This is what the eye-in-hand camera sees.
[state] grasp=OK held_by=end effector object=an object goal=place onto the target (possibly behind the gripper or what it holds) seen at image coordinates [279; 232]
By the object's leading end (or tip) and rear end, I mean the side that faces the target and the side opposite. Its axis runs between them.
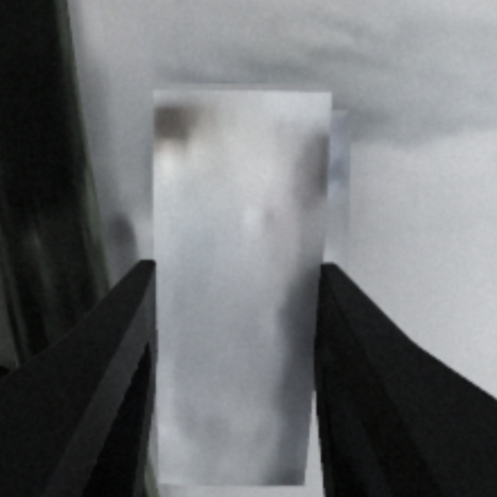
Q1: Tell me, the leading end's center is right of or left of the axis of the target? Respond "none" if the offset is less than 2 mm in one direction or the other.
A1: Left
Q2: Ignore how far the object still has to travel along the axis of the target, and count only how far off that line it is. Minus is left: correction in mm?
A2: 14.6 mm
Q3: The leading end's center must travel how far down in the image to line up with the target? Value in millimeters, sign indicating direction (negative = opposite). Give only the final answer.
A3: 9.0
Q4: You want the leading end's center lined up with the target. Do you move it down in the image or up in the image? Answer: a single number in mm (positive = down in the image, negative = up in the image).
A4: 9.0
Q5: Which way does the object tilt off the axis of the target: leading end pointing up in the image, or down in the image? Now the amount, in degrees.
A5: Up, 5°
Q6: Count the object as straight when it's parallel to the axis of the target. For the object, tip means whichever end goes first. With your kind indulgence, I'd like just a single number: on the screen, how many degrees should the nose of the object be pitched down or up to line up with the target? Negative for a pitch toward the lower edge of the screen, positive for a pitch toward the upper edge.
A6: -5°
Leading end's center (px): (236, 290)
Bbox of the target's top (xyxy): [207, 111, 352, 343]
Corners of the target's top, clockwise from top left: (207, 112), (352, 111), (345, 341), (209, 343)
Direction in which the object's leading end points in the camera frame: [0.02, -0.10, 0.99]
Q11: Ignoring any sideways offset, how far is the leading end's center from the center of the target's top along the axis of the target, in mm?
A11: Unclear when looking along the axis: probably 72 to 94 mm. A look from the side would help.
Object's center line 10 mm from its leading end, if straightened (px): (237, 308)
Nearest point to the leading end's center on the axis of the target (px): (311, 332)
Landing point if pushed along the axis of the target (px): (234, 205)
